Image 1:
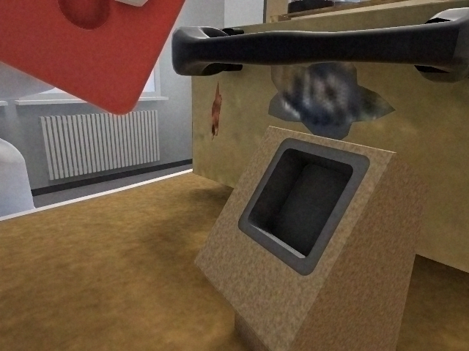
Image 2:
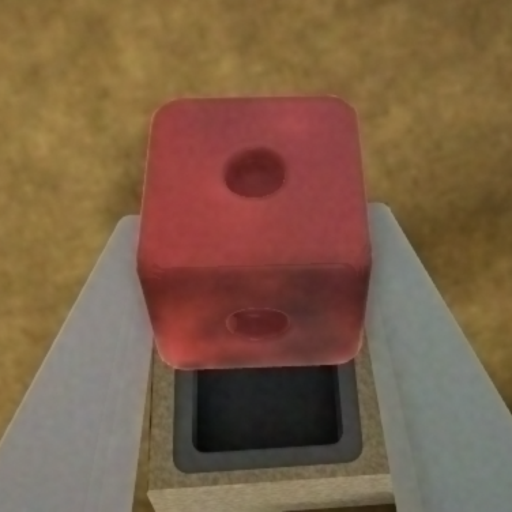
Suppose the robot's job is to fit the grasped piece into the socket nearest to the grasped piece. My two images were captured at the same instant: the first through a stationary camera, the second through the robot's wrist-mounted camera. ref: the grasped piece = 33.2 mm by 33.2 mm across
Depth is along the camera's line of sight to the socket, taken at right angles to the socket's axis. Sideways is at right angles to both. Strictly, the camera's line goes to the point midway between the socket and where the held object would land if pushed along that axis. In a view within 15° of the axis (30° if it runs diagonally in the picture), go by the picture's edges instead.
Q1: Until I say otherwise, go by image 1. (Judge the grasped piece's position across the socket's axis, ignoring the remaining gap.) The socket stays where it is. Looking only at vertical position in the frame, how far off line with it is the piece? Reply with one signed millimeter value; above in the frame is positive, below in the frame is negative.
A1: +10 mm
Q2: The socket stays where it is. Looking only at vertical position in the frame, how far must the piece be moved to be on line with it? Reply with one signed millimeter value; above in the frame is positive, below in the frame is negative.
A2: -10 mm
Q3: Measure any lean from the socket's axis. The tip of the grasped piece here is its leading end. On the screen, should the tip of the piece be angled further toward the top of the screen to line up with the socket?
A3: No
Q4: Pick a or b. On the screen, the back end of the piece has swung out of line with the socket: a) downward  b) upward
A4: a
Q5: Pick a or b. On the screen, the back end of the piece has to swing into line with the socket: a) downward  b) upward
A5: b
